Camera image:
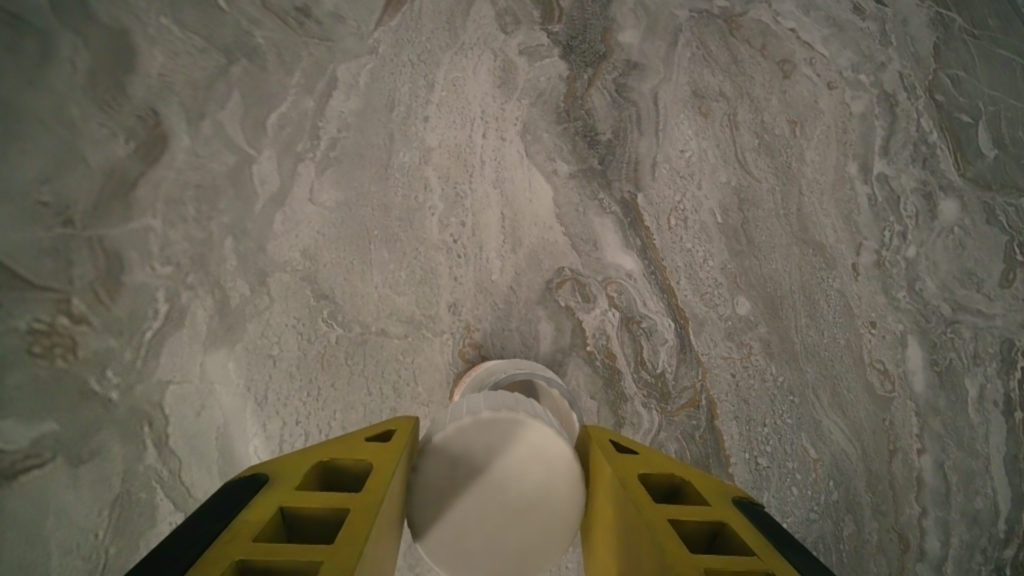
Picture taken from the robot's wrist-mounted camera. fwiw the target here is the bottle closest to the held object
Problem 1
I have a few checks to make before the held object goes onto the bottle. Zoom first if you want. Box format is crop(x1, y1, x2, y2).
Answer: crop(300, 266, 610, 576)
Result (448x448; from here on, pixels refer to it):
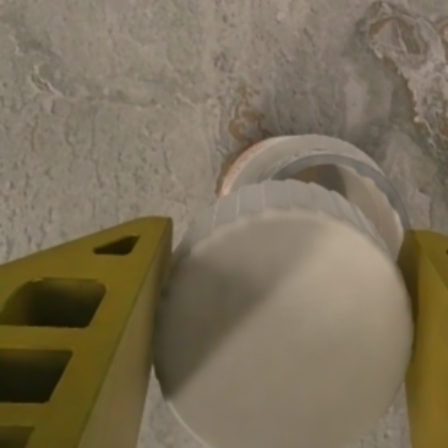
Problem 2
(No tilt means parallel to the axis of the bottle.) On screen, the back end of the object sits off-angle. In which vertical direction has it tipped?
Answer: Down
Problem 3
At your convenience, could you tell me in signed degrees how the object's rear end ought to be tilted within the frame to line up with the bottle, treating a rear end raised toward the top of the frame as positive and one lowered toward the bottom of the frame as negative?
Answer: +11°
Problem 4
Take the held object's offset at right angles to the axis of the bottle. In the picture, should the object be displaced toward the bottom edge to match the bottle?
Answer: No
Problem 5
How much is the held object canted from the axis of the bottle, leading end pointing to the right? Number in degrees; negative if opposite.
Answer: 3
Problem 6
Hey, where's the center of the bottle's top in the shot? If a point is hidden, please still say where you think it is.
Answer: (329, 243)
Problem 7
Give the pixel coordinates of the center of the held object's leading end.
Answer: (280, 293)
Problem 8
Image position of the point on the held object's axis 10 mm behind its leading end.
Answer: (283, 321)
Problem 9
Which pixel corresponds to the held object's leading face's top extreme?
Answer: (282, 178)
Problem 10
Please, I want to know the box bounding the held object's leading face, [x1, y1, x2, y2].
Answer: [163, 178, 393, 408]
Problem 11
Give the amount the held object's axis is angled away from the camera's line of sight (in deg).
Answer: 25 degrees
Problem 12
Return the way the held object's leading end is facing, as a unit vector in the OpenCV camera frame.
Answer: [-0.09, -0.01, 1.00]
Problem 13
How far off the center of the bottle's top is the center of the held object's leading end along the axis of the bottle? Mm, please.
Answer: Hard to tell when looking along the axis: about 2 to 15 mm. A side view would settle it.
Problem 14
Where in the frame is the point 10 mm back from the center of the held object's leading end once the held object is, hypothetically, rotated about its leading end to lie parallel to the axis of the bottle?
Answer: (287, 309)
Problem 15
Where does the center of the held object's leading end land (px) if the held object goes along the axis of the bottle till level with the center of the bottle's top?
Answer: (275, 280)
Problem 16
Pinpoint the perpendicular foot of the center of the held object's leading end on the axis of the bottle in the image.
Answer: (339, 252)
